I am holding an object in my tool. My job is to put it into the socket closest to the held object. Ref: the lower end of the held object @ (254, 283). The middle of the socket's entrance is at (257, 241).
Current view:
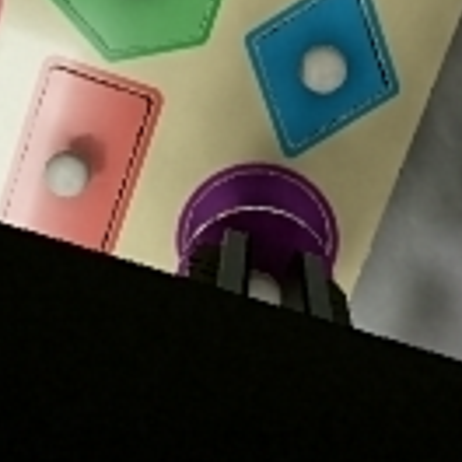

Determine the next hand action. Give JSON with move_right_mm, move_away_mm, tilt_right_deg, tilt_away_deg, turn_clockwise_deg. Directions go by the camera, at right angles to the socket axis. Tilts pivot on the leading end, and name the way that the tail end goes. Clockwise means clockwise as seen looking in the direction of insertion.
{"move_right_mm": 0.8, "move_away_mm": -2.0, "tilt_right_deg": -2, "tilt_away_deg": 4, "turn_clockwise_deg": 0}
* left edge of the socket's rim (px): (185, 241)
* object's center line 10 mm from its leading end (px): (256, 296)
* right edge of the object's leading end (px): (333, 282)
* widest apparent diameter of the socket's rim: 143 px
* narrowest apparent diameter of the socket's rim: 135 px
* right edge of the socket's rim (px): (329, 241)
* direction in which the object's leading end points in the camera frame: [-0.04, -0.08, 1.00]
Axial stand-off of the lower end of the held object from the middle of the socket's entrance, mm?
Hard to tell at this size: probably 17 to 41 mm. A closer look would settle it.
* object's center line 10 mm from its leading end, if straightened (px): (254, 299)
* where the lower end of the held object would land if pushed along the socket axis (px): (254, 248)
